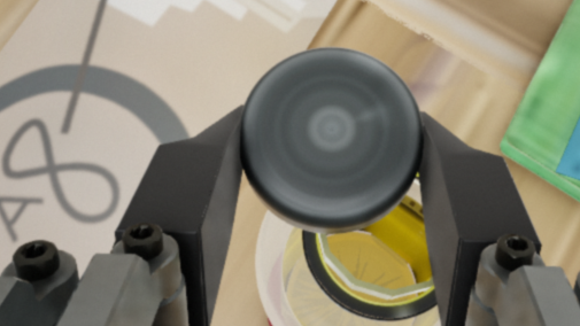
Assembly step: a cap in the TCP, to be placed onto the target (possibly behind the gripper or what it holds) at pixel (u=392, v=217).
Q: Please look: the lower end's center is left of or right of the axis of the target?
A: Left
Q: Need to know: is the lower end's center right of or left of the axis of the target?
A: Left
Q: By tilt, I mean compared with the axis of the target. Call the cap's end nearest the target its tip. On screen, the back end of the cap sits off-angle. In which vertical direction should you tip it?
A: Up
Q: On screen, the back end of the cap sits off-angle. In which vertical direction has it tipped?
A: Down
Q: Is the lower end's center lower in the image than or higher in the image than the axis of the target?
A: Higher
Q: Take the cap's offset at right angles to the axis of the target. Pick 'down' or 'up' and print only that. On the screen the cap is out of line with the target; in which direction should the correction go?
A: down
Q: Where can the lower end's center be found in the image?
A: (331, 145)
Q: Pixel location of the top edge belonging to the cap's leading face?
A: (332, 62)
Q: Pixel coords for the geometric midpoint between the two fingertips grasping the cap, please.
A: (333, 117)
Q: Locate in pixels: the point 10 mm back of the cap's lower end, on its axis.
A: (331, 133)
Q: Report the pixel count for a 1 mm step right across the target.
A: 4.3
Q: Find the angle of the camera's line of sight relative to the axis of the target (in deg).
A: 13 degrees
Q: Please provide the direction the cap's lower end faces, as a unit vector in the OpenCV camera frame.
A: [-0.05, 0.29, 0.96]
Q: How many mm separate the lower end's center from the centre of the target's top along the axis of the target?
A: Can't tell exactly from nearly end-on: about 0 to 8 mm. A side view would settle it.
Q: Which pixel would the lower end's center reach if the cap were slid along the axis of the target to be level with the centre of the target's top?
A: (330, 152)
